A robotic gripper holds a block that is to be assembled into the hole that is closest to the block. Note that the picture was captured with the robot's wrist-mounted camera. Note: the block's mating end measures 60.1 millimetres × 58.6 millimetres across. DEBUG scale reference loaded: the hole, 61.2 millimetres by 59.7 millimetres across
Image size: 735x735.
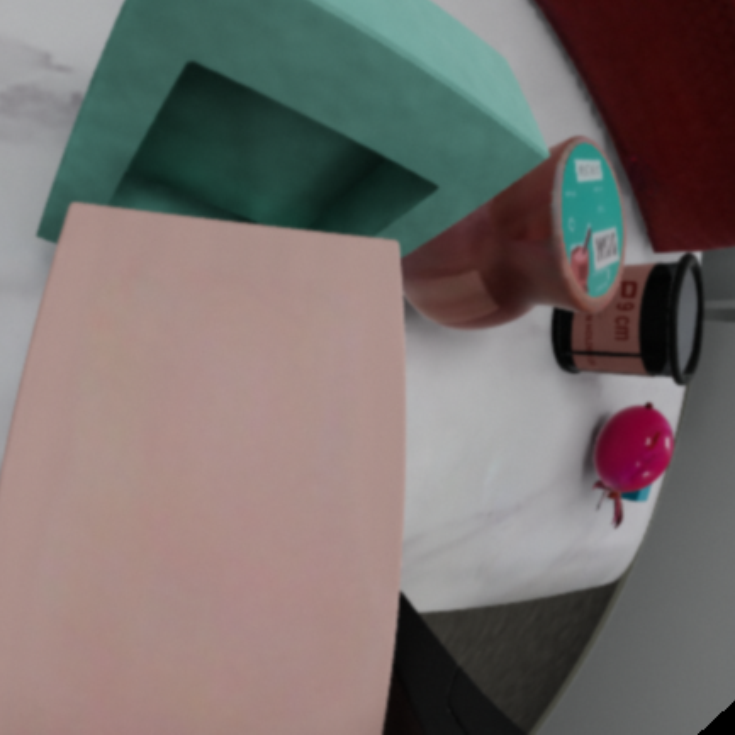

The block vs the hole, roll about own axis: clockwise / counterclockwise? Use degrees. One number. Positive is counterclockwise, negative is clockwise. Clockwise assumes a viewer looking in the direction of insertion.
24.1
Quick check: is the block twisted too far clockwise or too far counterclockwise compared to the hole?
counterclockwise
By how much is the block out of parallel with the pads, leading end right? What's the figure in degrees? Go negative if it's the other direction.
-0.3
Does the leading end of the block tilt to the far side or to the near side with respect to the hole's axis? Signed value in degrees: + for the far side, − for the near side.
-3.2
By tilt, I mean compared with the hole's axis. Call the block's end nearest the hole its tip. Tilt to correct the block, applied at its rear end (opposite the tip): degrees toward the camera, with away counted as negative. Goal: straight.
3.2°
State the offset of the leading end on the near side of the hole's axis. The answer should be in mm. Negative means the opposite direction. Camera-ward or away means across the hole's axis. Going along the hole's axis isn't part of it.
-7.7
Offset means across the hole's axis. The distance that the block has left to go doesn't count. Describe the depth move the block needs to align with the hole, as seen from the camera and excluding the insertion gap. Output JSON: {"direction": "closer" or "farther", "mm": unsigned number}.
{"direction": "closer", "mm": 7.7}
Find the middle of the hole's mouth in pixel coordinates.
(256, 207)
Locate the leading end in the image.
(227, 287)
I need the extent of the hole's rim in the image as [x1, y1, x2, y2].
[96, 59, 443, 291]
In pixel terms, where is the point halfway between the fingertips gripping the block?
(207, 541)
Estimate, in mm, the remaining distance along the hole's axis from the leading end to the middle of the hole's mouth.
17.3 mm
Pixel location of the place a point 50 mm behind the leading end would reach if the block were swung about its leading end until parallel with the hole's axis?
(202, 517)
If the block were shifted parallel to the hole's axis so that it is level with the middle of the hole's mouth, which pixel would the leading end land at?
(234, 224)
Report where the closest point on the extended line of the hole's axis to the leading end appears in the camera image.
(251, 273)
